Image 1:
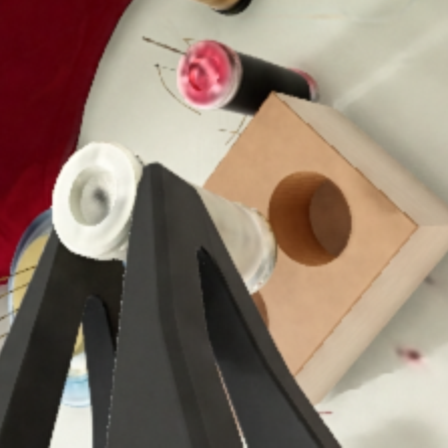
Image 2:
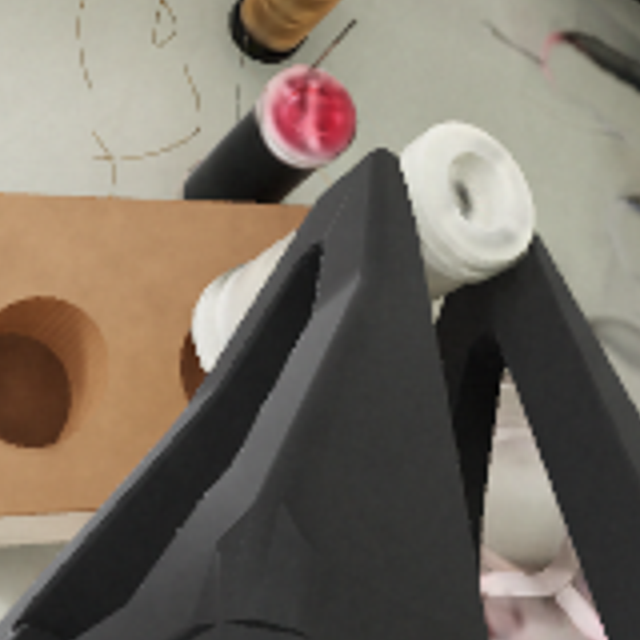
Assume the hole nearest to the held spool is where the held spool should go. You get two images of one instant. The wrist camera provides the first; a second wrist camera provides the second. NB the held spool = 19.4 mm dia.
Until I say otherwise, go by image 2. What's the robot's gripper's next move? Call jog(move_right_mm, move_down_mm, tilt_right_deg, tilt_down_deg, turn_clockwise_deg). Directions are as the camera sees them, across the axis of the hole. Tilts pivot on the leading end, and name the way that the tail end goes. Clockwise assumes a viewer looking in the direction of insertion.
jog(8.9, -1.8, -10, 6, 0)
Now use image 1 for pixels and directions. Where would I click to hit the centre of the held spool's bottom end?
(239, 249)
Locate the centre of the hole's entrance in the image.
(308, 217)
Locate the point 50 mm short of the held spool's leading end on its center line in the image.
(115, 203)
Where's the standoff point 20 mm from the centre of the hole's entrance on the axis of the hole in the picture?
(270, 217)
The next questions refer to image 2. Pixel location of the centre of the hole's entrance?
(243, 366)
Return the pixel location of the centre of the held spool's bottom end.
(246, 336)
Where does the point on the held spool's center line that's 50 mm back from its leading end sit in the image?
(445, 211)
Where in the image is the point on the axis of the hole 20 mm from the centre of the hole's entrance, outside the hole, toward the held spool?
(287, 339)
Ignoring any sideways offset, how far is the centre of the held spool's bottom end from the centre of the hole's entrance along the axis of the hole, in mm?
25.2 mm
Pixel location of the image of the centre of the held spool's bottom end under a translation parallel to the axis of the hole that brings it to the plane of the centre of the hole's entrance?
(193, 371)
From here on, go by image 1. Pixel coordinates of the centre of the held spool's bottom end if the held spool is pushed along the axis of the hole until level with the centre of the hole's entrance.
(289, 245)
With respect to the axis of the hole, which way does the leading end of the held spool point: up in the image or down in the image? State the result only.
Down
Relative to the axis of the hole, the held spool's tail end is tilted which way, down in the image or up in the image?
Up
